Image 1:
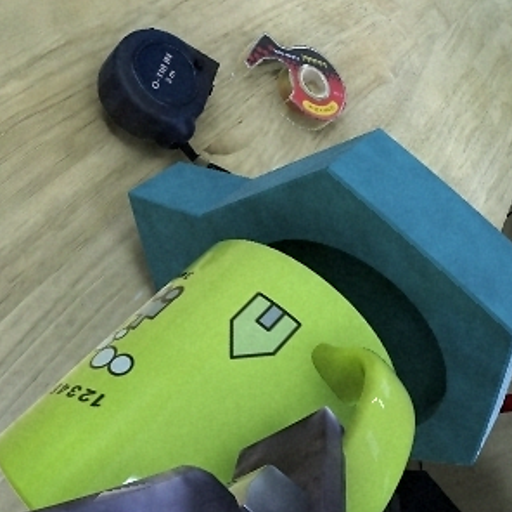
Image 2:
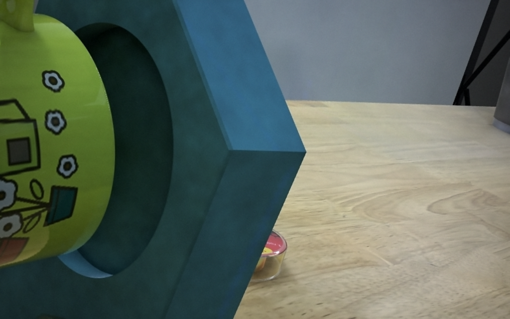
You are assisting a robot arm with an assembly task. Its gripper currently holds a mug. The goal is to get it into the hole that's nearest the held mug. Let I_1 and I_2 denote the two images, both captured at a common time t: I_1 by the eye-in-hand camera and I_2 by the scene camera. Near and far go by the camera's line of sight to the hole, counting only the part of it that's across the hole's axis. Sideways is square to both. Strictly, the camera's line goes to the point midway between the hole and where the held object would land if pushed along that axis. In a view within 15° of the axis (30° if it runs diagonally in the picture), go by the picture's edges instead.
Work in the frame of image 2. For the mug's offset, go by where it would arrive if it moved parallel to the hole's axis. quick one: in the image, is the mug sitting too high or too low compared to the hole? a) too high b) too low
a

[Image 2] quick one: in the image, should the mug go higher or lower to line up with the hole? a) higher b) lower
b

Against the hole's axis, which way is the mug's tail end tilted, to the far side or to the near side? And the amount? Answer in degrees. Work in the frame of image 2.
1° to the near side

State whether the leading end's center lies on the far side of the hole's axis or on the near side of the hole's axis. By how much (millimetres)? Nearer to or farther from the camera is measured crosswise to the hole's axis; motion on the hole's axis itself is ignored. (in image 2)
12.4 mm to the far side

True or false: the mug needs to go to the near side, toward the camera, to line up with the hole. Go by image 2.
True

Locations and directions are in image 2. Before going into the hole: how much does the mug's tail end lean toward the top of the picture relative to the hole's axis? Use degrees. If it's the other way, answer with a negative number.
-8

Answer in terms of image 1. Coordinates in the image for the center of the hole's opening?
(333, 345)

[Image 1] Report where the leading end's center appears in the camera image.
(294, 337)

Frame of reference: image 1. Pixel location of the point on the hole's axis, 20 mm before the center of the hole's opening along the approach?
(302, 381)

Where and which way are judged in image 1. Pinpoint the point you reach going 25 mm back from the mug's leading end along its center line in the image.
(247, 388)

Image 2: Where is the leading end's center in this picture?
(44, 135)

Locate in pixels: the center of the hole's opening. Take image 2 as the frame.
(92, 150)

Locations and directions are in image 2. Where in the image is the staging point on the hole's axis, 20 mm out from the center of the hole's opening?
(42, 148)

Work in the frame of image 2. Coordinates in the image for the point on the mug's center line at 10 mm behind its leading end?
(19, 138)

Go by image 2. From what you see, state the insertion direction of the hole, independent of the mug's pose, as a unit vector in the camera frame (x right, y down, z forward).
[0.72, 0.01, 0.70]

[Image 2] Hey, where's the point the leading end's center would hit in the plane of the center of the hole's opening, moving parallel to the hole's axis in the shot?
(73, 136)

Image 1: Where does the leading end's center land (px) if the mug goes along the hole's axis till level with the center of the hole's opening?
(313, 316)

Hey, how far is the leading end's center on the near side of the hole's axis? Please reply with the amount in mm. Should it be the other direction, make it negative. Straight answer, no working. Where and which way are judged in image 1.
5.1

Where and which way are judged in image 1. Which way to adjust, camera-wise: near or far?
Far.
